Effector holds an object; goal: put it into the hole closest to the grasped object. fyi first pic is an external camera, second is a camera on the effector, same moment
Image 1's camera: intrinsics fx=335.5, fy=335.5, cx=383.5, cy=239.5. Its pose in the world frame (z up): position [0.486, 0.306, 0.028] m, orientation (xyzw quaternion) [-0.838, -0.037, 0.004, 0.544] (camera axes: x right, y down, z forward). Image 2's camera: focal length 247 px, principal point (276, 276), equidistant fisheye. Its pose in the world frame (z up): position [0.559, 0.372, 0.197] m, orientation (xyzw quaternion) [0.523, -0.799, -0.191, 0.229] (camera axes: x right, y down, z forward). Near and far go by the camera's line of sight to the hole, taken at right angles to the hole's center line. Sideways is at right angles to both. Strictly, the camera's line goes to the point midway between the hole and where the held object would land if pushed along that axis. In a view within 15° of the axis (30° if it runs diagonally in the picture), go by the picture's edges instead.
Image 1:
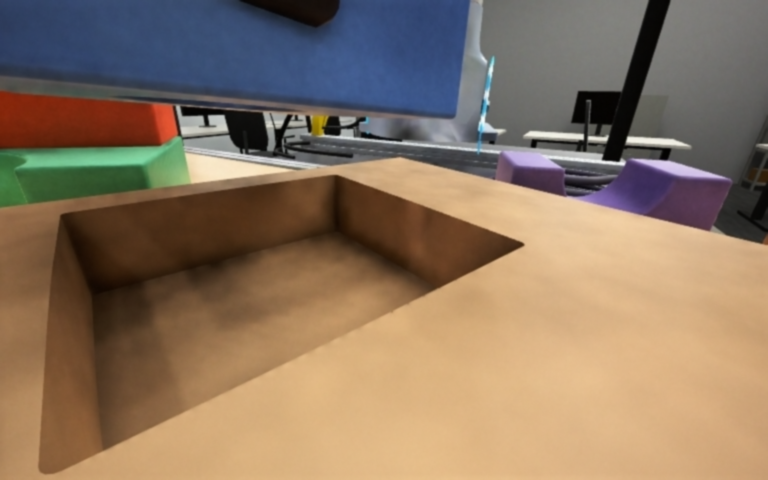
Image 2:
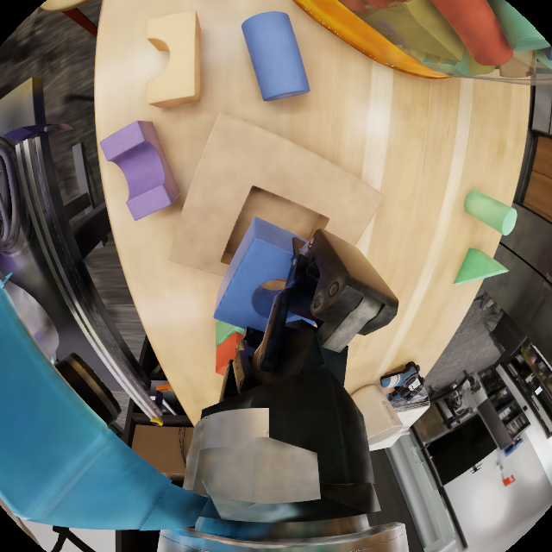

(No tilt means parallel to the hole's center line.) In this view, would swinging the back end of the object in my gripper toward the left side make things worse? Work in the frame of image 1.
No

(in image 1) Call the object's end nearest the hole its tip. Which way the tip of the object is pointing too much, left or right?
It points too much to the left.

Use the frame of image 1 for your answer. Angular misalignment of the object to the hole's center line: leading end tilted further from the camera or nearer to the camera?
Nearer

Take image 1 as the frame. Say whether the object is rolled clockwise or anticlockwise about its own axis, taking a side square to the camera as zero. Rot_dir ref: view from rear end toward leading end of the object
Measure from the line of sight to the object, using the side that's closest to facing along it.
Anticlockwise

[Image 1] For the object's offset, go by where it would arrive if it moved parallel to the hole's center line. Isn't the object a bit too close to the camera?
No

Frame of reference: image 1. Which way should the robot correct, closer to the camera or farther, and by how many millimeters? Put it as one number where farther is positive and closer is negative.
-15.1 mm

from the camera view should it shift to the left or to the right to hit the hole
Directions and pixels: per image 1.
to the right

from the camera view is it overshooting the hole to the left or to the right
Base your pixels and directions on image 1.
to the left

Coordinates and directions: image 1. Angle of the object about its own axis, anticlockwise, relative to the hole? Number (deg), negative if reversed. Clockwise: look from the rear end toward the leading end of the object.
-2
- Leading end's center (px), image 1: (218, 105)
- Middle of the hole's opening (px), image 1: (282, 228)
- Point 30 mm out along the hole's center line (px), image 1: (268, 81)
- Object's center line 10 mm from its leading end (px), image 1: (213, 55)
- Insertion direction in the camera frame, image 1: [-0.03, 0.91, 0.41]
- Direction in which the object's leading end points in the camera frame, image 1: [-0.06, 0.95, 0.32]
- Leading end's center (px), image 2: (275, 272)
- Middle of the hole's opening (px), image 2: (274, 240)
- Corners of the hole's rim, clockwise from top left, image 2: (252, 184), (330, 218), (292, 284), (219, 262)
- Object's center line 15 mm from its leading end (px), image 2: (277, 282)
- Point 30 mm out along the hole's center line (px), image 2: (280, 255)
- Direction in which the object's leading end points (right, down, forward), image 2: [-0.07, -0.56, 0.82]
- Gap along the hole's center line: 24.9 mm
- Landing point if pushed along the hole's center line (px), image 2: (271, 257)
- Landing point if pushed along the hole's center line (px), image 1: (234, 210)
